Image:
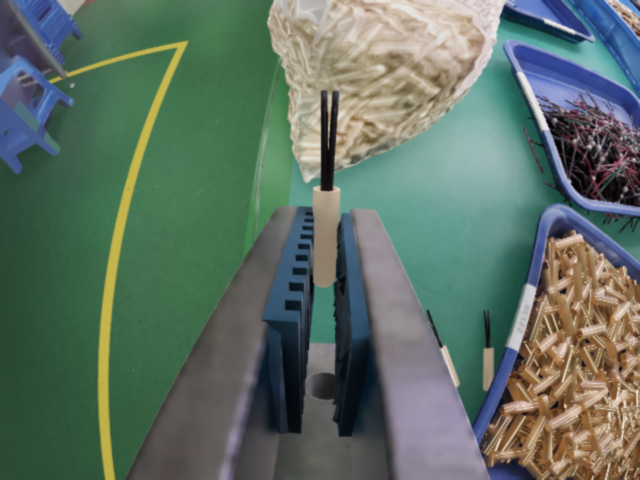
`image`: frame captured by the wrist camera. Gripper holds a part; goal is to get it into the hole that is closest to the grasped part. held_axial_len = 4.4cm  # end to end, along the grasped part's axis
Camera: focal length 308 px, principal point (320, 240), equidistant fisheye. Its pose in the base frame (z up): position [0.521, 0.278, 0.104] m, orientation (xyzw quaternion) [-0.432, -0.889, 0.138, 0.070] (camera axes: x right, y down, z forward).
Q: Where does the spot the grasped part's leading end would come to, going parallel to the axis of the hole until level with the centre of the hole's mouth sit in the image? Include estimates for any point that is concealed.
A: (317, 379)

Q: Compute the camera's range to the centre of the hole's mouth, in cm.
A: 9.0 cm

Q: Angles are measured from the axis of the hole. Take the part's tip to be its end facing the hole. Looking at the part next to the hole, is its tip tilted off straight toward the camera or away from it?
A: Its tip is tilted off away from the camera.

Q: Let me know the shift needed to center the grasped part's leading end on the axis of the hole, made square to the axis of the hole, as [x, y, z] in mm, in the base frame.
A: [-0.2, 2.6, 1.9]

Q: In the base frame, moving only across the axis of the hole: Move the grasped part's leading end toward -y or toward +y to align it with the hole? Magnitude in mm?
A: +y, 2.6 mm

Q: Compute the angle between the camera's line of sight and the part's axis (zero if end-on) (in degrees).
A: 59°

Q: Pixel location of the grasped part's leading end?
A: (323, 283)

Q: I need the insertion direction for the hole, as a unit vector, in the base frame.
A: [0.67, 0.47, -0.57]

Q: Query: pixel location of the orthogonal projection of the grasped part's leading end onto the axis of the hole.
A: (332, 288)

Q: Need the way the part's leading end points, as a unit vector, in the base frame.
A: [0.61, 0.45, -0.65]

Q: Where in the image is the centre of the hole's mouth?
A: (325, 385)

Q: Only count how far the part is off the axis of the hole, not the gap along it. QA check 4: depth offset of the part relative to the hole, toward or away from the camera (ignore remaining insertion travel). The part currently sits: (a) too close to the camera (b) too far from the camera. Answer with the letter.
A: b

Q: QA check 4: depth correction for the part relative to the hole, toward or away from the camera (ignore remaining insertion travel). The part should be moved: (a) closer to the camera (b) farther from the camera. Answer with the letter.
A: a

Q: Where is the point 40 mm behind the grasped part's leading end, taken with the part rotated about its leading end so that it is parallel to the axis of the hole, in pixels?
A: (332, 109)

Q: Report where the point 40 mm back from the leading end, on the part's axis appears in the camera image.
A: (329, 107)

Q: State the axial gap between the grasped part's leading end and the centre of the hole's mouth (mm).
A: 31.2 mm

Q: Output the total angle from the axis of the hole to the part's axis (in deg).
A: 6°
